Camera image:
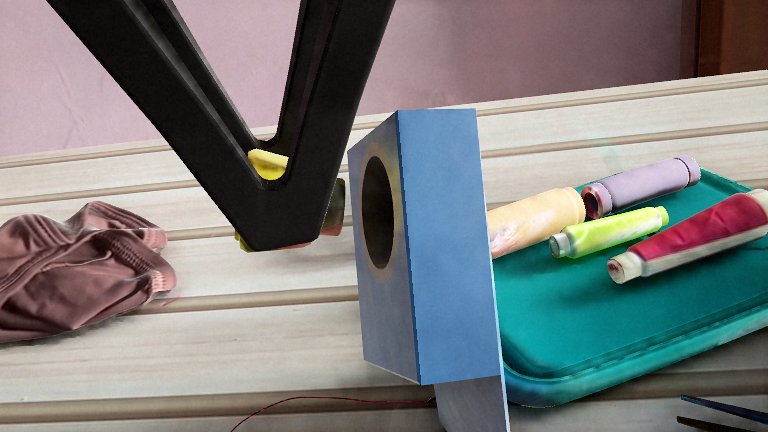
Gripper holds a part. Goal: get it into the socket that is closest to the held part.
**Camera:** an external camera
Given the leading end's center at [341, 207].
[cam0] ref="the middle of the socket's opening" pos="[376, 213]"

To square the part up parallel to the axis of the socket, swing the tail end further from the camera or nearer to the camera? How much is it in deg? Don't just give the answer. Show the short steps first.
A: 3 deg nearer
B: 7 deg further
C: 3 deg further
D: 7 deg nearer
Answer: If it were straight, the part would be seen about 77° from end-on
It's seen about 84° from end-on
Its tail end leans 84 - 77 = 7° further from the camera, so its leading end points nearer to the camera
Final answer: D

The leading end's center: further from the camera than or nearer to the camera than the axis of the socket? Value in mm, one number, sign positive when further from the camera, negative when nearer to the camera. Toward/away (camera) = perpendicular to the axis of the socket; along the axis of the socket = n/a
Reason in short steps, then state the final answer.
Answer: Leading end at [341, 207], socket at [376, 213]
Gap along the axis ≈ 8.5 mm
Pushed straight in, it lands at [377, 205]
Its miss has a component of 1.5 px nearer to the camera
Scale that way ≈ 1.15 px/mm
Offset = 1.5 / 1.15 = 1.3 mm
Final answer: -1.3

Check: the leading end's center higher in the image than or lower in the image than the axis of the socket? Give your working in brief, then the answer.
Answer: Leading end at [341, 207], socket at [376, 213]
Gap along the axis ≈ 8.5 mm
Pushed straight in, it lands at [377, 205]
Its miss has a component of 7.5 px toward the top of the picture
Scale that way ≈ 4.32 px/mm
Offset = 7.5 / 4.32 = 1.7 mm
Final answer: Higher

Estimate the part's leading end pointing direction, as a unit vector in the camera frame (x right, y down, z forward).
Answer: [0.98, 0.06, 0.17]
